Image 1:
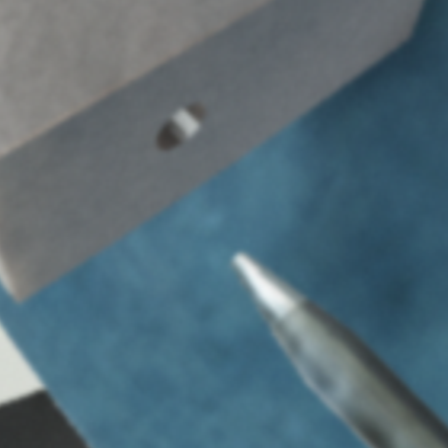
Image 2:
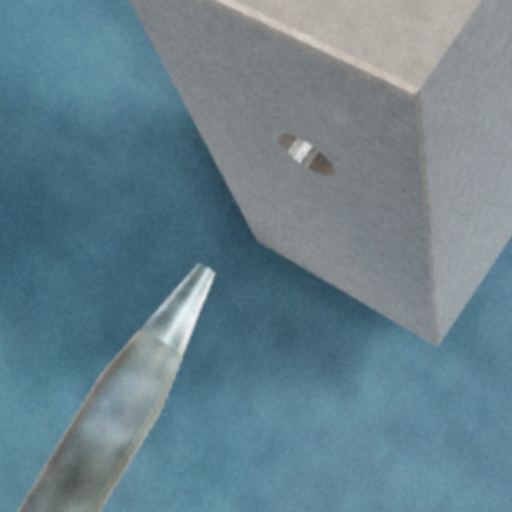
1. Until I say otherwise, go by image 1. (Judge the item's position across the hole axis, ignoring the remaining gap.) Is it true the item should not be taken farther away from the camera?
No
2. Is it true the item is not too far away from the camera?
Yes
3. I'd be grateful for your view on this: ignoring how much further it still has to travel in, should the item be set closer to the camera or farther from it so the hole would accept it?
farther
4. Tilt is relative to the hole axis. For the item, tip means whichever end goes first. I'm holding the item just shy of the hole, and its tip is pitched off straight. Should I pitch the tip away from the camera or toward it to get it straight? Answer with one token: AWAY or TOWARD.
TOWARD
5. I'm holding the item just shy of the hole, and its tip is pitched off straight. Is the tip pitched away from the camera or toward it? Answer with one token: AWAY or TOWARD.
AWAY
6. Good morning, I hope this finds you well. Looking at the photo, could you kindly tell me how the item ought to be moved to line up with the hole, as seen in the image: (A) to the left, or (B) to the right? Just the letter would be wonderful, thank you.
B
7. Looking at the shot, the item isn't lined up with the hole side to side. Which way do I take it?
Right
